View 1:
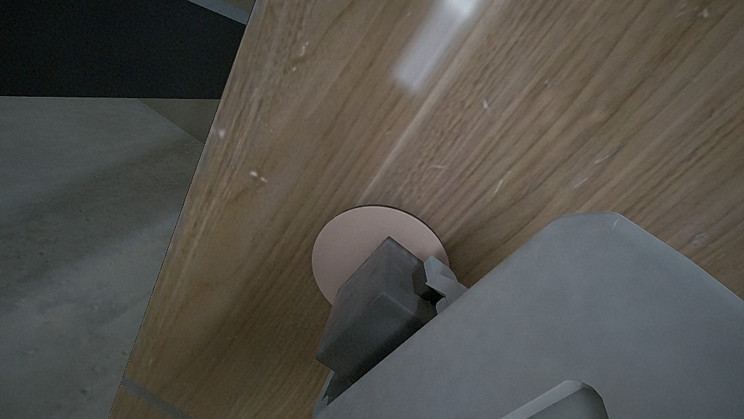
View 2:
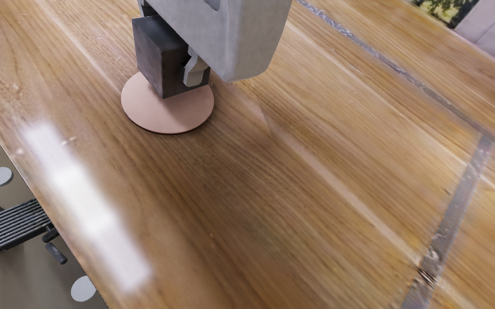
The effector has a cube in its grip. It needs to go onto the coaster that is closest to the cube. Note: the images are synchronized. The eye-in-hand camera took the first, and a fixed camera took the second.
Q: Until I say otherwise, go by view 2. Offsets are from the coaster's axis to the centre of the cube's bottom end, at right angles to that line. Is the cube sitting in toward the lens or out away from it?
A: out
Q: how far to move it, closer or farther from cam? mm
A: closer, 13.7 mm
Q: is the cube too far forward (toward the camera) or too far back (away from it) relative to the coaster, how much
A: too far back, 13.7 mm
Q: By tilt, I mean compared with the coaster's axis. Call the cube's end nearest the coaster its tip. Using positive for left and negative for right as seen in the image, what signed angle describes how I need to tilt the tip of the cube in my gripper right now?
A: -2°
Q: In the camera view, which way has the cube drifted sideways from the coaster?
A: To the right
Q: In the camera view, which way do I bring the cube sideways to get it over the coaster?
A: To the left
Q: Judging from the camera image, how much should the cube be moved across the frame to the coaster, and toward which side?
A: 5.2 mm toward the left
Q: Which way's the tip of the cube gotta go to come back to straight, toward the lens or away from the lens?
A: Away
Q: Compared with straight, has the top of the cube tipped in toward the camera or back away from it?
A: It has tipped 4 degrees back away from the camera.
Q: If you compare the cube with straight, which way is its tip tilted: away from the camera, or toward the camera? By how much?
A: Toward the camera, 4 degrees
